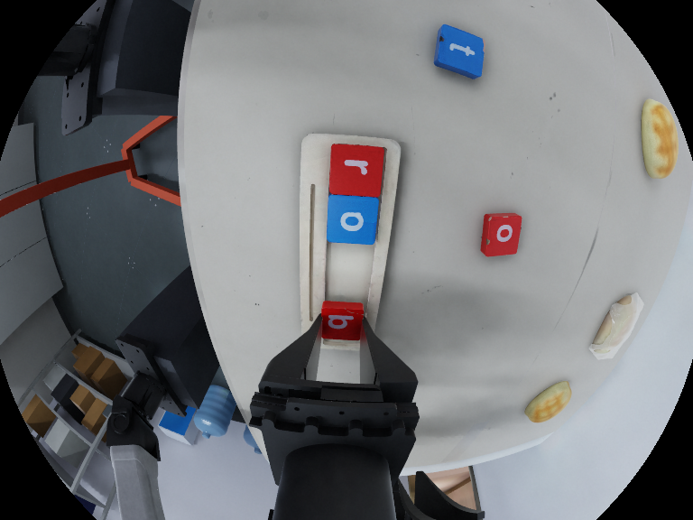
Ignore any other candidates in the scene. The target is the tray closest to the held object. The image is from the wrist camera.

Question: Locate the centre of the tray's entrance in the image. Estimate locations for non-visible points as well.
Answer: (346, 299)
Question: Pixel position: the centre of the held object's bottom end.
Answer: (342, 317)
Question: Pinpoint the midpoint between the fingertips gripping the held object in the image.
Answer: (343, 321)
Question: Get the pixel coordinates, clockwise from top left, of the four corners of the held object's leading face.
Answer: (322, 300), (363, 302), (360, 333), (322, 331)
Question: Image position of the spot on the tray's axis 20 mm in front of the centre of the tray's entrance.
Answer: (345, 315)
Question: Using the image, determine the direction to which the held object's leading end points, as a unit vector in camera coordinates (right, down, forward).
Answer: [0.01, -0.43, 0.91]
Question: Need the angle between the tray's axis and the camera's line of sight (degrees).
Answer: 34.8
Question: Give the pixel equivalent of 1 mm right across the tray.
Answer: 1.3
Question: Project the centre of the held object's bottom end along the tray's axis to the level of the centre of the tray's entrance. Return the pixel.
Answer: (342, 316)
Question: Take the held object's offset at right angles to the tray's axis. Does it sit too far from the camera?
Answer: Yes.
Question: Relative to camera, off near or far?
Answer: Far
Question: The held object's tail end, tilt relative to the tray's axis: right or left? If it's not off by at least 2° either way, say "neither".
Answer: neither
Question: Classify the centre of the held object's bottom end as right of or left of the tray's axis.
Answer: left
